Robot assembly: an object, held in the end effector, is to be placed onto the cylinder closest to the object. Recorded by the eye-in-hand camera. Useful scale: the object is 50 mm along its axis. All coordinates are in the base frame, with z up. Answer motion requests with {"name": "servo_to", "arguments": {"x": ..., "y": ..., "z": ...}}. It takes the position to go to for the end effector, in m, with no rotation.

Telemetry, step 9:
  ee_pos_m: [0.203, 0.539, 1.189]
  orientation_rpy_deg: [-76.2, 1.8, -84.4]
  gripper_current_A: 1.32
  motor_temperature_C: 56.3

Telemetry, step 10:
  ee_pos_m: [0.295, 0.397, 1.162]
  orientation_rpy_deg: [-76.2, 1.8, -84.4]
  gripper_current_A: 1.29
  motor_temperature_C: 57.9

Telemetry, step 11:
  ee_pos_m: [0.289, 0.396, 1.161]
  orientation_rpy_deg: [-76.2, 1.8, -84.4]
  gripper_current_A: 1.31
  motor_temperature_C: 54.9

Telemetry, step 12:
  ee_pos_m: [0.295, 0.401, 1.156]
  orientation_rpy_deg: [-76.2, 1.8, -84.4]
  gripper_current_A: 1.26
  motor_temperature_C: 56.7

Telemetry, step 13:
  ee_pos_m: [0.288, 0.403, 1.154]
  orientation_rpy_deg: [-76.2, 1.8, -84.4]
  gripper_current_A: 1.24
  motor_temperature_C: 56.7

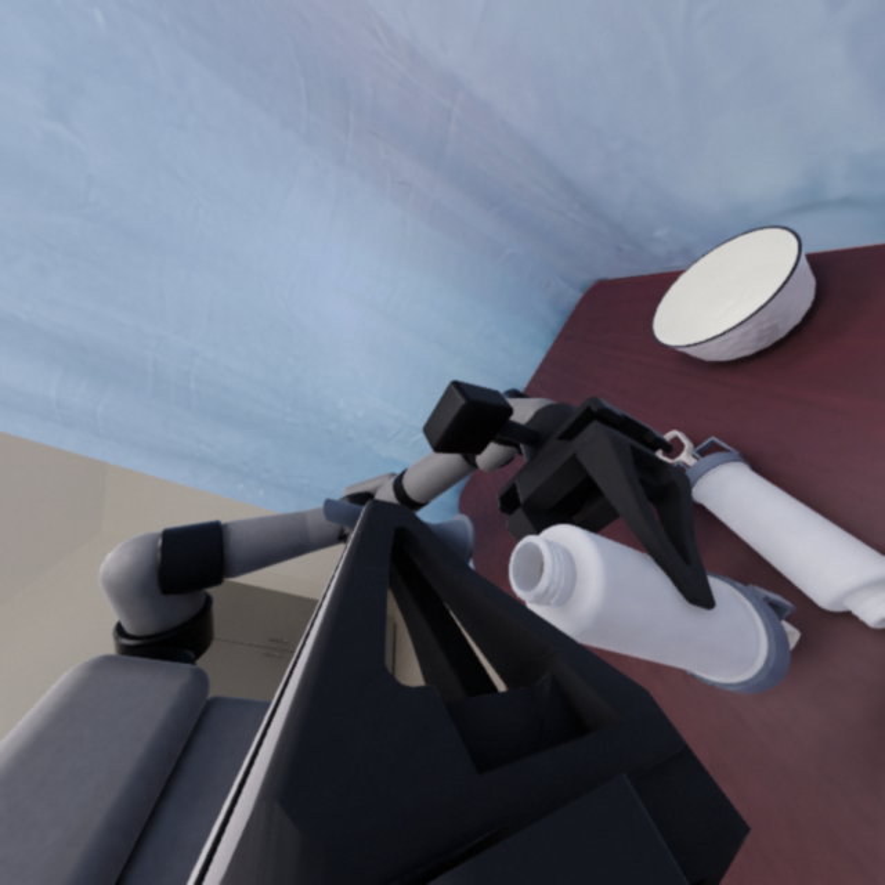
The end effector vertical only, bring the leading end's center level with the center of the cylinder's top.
{"name": "servo_to", "arguments": {"x": 0.288, "y": 0.403, "z": 1.122}}

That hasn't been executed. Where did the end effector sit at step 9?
[0.203, 0.539, 1.189]
